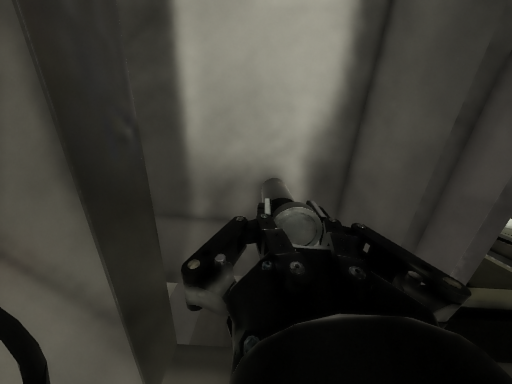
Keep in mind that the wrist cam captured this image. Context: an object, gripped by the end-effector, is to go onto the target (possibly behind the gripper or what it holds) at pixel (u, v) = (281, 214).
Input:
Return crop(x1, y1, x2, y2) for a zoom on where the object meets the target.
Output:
crop(250, 150, 350, 250)
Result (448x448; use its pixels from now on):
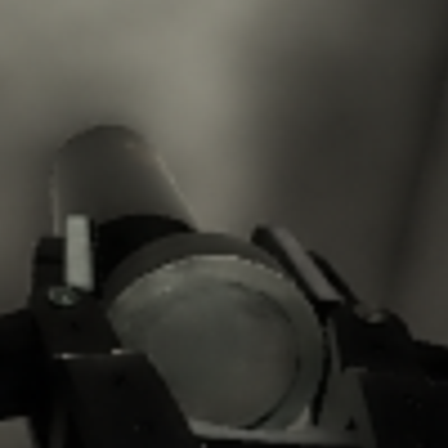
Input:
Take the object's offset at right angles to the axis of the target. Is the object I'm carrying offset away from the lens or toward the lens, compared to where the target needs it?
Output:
It's offset toward the lens.
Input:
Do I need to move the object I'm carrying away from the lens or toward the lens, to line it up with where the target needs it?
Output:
I need to move it away from the lens.
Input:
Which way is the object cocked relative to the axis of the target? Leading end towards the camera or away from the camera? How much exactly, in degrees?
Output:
3 deg away
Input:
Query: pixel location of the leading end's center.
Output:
x=194, y=329
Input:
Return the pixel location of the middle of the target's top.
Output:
x=139, y=289
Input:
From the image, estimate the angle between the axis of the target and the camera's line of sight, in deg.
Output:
28
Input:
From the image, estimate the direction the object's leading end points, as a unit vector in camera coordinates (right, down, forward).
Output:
[0.06, -0.28, 0.96]
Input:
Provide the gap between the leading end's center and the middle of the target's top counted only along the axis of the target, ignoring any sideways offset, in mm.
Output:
35.0
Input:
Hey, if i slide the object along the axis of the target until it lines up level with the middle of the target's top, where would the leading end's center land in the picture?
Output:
x=165, y=254
